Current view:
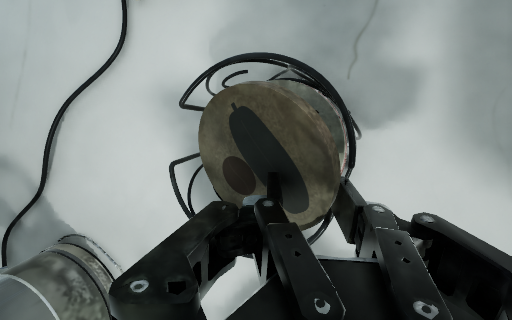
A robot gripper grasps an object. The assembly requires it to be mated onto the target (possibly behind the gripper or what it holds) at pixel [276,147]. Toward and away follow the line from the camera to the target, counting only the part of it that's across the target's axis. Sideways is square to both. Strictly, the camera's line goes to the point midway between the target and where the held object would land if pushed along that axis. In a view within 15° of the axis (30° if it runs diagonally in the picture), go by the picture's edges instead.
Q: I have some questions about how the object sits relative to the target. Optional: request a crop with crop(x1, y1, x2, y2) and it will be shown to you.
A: crop(110, 20, 360, 270)
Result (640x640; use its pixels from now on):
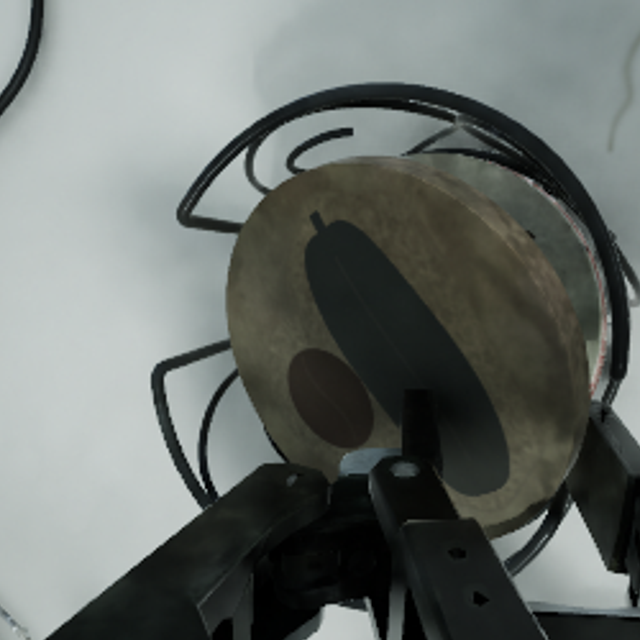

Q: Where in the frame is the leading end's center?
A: (396, 357)

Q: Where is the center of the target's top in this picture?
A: (425, 325)

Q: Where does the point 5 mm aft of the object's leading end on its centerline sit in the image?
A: (385, 365)

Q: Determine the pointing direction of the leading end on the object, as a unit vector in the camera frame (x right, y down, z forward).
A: [0.56, -0.40, 0.72]

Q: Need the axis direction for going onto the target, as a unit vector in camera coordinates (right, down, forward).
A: [0.34, -0.17, 0.93]

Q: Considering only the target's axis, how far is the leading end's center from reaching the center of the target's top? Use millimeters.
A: Can't tell exactly at this size: probably 26 to 48 mm. A closer look would settle it.

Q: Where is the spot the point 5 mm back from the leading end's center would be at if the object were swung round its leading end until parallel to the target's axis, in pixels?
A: (389, 360)

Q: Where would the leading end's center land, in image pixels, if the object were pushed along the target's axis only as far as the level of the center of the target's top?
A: (433, 337)

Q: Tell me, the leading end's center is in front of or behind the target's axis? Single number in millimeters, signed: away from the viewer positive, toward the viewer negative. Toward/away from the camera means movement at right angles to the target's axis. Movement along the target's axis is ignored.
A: -0.5

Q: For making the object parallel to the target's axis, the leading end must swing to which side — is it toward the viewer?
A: no

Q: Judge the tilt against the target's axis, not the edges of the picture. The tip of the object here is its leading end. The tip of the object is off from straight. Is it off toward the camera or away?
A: toward

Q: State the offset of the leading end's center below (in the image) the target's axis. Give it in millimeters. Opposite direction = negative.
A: 4.2

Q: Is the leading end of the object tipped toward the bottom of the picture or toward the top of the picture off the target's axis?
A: up

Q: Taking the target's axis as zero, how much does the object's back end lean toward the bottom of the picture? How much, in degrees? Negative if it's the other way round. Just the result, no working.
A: 6
